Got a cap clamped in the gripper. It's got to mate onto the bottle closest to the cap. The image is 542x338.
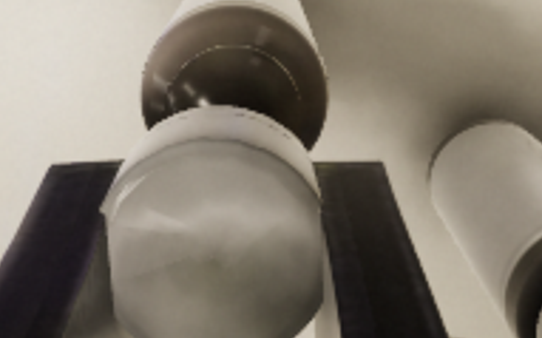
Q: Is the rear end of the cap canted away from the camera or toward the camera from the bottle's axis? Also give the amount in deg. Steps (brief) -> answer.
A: If it were straight, the cap would be seen about 23° from end-on
It's seen about 19° from end-on
Its rear end leans 23 - 19 = 4° toward the camera, so its leading end points away from the camera
So: Toward, 4°
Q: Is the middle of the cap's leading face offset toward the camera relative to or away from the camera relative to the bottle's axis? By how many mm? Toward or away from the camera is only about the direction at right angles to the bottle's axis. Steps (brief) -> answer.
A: Leading end at (219, 207), bottle at (232, 121)
Gap along the axis ≈ 12.4 mm
Pushed straight on, it lands at (224, 167)
Its miss has a component of 46.6 px away from the camera
Scale that way ≈ 8.23 px/mm
Offset = 46.6 / 8.23 = 5.7 mm
So: Away, 5.7 mm
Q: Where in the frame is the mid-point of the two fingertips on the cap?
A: (222, 248)
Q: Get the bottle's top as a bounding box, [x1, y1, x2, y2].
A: [162, 52, 302, 186]
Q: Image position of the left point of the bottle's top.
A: (162, 113)
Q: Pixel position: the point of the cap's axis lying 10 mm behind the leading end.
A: (214, 244)
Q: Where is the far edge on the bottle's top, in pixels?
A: (225, 186)
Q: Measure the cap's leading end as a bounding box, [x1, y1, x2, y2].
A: [114, 105, 324, 304]
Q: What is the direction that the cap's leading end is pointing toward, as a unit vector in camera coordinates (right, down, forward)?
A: [0.01, -0.22, 0.98]
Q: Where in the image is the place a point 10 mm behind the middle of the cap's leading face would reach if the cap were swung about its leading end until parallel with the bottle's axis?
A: (214, 250)
